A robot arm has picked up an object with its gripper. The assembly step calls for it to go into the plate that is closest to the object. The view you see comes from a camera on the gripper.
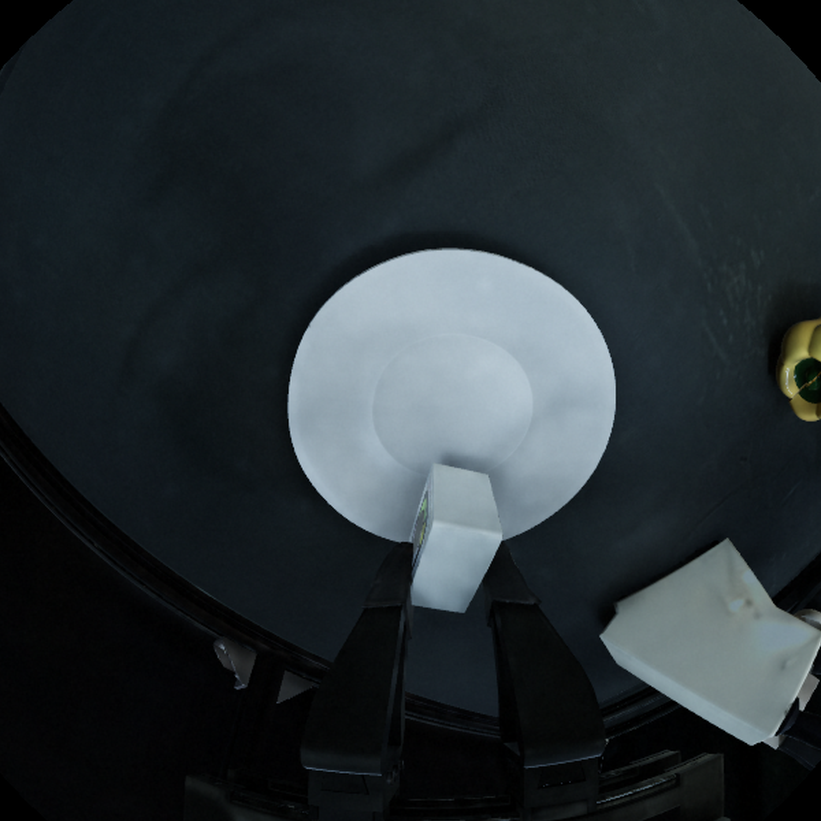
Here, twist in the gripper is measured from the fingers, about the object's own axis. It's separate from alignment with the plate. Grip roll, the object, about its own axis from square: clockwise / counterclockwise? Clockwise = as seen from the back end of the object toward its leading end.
clockwise
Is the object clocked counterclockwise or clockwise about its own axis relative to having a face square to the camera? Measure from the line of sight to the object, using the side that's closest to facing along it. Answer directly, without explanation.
clockwise
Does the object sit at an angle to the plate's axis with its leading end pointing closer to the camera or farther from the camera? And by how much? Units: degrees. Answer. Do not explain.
farther, 6 degrees
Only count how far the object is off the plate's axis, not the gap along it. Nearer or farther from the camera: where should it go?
nearer
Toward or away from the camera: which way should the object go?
Toward the camera
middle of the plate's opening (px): (455, 429)
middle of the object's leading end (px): (446, 507)
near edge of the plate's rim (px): (432, 256)
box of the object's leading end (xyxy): [409, 460, 487, 546]
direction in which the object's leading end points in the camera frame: [0.06, -0.38, 0.92]
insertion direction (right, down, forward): [0.04, -0.47, 0.88]
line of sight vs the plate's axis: 30 degrees
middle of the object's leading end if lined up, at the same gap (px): (456, 434)
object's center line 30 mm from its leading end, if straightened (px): (451, 565)
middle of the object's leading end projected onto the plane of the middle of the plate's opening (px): (446, 501)
